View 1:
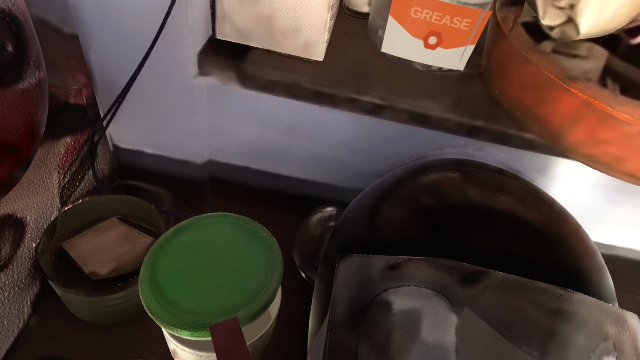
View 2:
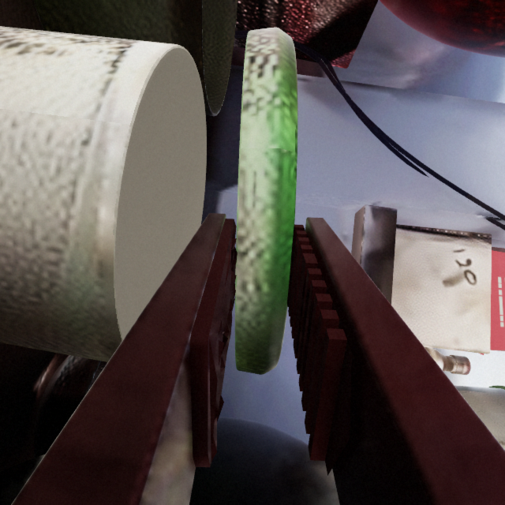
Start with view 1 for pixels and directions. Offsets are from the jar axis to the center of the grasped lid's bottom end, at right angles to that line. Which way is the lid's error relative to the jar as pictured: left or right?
Left

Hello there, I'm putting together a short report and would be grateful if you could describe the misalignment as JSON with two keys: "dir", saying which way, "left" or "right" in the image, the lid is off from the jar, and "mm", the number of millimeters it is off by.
{"dir": "left", "mm": 5}

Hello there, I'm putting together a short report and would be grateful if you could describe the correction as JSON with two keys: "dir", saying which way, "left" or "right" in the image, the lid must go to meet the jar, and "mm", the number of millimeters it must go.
{"dir": "right", "mm": 5}

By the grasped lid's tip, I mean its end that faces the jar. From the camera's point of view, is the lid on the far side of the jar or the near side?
The far side

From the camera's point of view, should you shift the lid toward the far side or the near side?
The near side

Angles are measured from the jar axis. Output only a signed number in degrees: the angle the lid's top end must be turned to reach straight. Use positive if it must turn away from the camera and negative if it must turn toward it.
-1.6

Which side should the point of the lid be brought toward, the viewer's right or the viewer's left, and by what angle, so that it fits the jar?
The viewer's left, 5.8°

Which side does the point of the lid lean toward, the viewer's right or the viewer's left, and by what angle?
The viewer's right, 5.8°

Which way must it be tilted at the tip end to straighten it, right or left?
left
